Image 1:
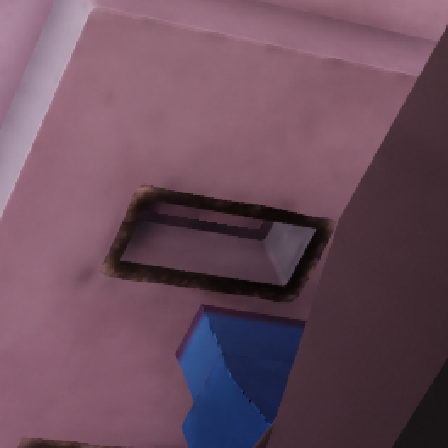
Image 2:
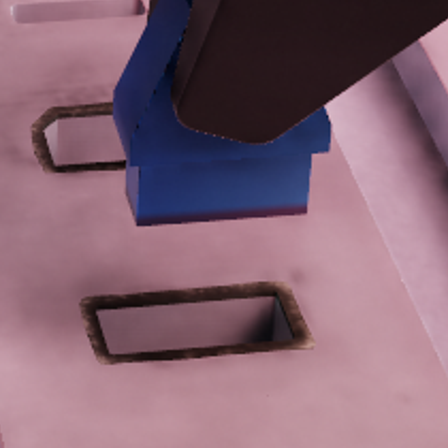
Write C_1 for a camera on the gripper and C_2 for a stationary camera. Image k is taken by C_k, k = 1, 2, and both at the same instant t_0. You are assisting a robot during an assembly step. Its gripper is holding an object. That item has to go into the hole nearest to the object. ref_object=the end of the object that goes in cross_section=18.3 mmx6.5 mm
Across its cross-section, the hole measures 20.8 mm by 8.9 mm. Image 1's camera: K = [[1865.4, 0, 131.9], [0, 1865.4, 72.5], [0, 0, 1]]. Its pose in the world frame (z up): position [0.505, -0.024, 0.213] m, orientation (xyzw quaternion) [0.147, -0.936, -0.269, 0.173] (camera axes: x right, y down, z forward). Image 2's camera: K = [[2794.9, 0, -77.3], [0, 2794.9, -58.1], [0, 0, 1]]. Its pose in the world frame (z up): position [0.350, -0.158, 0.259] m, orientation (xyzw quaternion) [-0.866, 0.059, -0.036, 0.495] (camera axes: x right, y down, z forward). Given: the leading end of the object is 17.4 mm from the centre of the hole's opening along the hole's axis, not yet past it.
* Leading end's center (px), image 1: x=269, y=341
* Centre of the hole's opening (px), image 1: x=220, y=246
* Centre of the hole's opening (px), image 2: x=194, y=322
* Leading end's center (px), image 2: x=215, y=202
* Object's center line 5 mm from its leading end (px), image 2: x=218, y=163
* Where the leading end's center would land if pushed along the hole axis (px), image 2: x=206, y=332
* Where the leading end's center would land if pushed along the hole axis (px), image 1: x=219, y=231
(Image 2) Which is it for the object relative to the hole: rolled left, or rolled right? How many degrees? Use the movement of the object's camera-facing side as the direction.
1° left
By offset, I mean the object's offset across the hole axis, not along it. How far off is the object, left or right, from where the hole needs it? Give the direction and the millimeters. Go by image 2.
1 mm right
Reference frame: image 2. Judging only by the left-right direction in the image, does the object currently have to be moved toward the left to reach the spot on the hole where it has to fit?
Yes
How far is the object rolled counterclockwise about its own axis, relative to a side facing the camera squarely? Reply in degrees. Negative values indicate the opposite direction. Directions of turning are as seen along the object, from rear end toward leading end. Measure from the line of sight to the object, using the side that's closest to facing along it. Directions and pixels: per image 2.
+15
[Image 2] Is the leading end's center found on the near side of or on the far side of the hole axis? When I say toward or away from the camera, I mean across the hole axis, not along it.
Near side
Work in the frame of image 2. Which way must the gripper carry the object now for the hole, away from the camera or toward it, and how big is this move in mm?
Away from the camera, 2 mm.
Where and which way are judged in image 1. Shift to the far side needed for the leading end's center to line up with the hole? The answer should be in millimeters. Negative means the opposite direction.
+2
